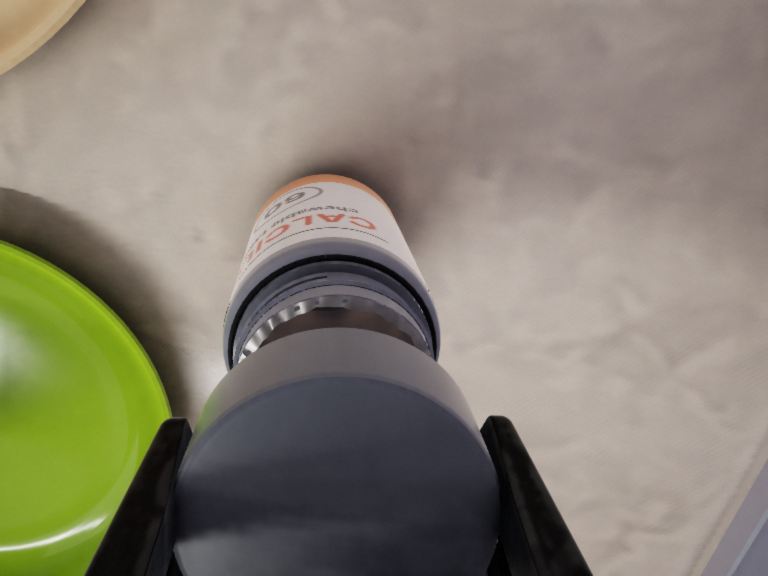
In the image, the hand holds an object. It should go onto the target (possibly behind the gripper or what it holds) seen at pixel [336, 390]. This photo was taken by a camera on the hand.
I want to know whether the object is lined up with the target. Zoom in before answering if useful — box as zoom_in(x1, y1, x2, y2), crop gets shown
zoom_in(130, 146, 560, 576)
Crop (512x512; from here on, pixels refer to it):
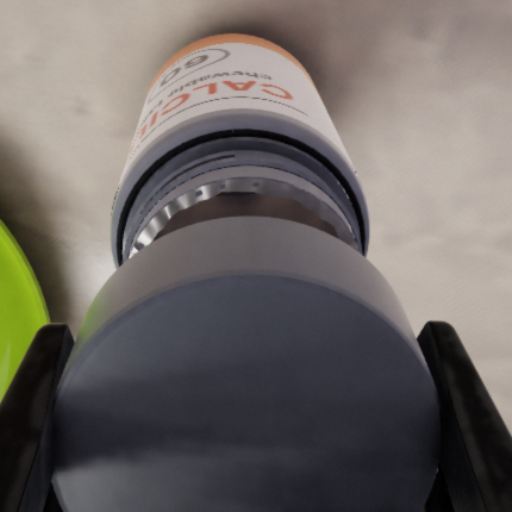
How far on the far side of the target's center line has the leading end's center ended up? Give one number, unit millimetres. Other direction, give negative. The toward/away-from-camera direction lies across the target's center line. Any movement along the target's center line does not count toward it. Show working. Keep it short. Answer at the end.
Leading end at [247, 375], target at [246, 291]
Gap along the axis ≈ 21.3 mm
Pushed straight on, it lands at [242, 302]
Its miss has a component of 10.5 px farther from the camera
Scale that way ≈ 5.23 px/mm
Offset = 10.5 / 5.23 = 2.0 mm
Answer: 2.0
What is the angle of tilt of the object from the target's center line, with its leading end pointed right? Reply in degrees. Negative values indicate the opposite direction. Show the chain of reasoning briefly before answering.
Leading end at [247, 375]
10 mm back along its center line: [248, 416]
If it were straight, that would be at [250, 420]
The difference has a component of 2.0 px left
At about 7.6 px/mm, that's 2.0 / 7.6 = 0.3 mm
Its tail end leans asin(0.3 / 10) = 2° that way, so its leading end points right
Answer: 2
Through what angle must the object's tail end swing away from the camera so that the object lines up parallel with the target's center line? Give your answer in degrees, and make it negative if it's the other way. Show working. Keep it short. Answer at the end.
If it were straight, the object would be seen about 35° from end-on
It's seen about 31° from end-on
Its tail end leans 35 - 31 = 4° closer to the camera, so its leading end points farther from the camera
Answer: 4
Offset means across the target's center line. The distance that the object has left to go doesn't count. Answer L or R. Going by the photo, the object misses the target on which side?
L
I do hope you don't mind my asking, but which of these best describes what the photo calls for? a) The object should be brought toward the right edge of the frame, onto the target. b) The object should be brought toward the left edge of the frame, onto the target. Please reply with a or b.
a
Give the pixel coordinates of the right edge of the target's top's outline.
[366, 281]
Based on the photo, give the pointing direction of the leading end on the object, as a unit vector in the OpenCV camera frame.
[-0.07, -0.29, 0.95]
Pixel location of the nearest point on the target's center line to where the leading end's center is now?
[251, 363]
